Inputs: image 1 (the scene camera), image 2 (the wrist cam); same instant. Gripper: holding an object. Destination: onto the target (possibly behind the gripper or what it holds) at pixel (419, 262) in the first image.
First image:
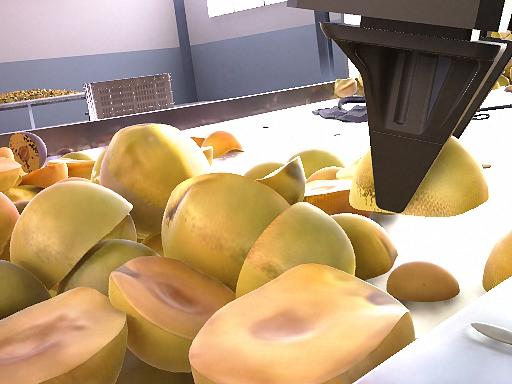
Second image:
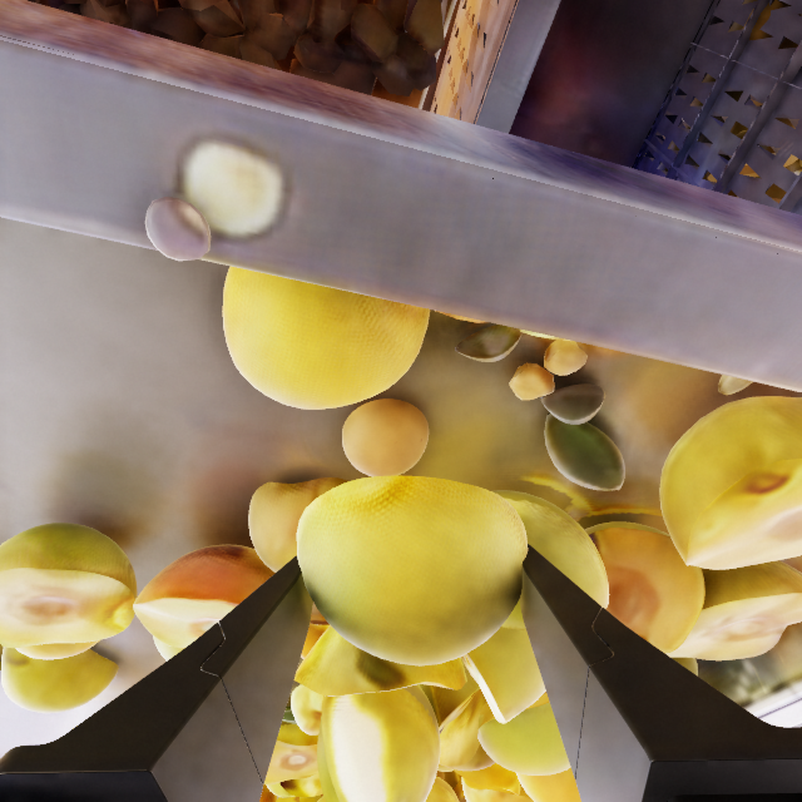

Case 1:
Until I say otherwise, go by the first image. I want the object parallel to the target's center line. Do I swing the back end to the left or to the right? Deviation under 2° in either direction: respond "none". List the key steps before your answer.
Leading end at (416, 199)
10 mm back along its center line: (416, 177)
If it were straight, that would be at (414, 177)
The difference has a component of 2.1 px to the right
At about 2.35 px/mm, that's 2.1 / 2.35 = 0.9 mm
Its back end leans asin(0.9 / 10) = 5° that way, so its leading end points to the left
Answer: left

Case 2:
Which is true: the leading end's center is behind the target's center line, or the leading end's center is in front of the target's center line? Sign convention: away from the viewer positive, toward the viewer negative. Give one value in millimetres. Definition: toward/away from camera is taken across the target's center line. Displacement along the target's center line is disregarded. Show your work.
The first image: leading end at (416, 199), target at (419, 262)
The second image: leading end at (410, 543), target at (384, 464)
Let g be the gap along the axis, d the offset away from the first image's camera, and s the offset to the right in the first image
s ≈ 0.4 mm
In the first image it looks 27.5 mm out along the axis: 0.94 g + 0.33 d = 27.5
In the second image it looks 7.7 mm across the axis (right is positive): -0.94 d - 0.34 s = 7.7
Solving: g = 32.2 mm, d = -8.3 mm
Answer: -8.3

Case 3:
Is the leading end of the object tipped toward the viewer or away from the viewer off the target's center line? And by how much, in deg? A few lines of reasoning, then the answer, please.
If it were straight, the object would be seen about 76° from end-on
It's seen about 76° from end-on
Its back end leans 76 - 76 = 0°
Answer: 0°
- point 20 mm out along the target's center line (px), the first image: (416, 221)
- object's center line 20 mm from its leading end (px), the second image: (410, 608)
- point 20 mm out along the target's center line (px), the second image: (383, 514)
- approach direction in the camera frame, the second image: [-0.01, -0.68, 0.73]
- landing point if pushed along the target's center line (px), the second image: (408, 458)
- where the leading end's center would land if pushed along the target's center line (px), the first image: (421, 268)

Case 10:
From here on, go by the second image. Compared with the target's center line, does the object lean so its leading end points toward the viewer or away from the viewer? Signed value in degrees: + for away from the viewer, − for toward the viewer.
5

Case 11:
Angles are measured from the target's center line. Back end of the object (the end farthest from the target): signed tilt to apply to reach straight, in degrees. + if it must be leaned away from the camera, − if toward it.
5°

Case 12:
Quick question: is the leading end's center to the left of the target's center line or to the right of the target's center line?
right

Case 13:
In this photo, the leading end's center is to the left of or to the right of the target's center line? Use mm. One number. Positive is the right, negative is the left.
7.8
